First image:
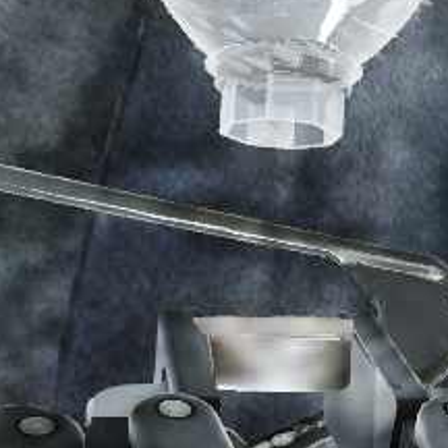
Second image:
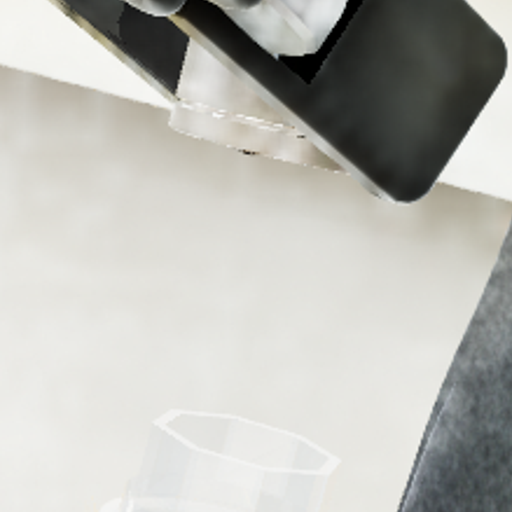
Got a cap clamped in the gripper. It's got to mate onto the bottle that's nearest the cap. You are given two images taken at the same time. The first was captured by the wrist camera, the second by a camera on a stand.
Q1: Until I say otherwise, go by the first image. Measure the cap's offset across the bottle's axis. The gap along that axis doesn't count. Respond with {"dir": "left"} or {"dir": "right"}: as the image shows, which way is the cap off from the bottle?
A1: {"dir": "right"}
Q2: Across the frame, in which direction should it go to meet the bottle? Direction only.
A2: left
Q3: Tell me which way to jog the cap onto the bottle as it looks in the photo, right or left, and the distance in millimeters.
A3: Left, 0.7 millimeters
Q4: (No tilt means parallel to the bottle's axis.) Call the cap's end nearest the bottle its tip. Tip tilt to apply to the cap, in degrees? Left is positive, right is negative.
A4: -4°
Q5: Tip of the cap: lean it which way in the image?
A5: Right
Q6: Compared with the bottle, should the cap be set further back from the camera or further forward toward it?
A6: Further back
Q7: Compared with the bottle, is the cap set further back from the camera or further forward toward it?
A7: Further forward
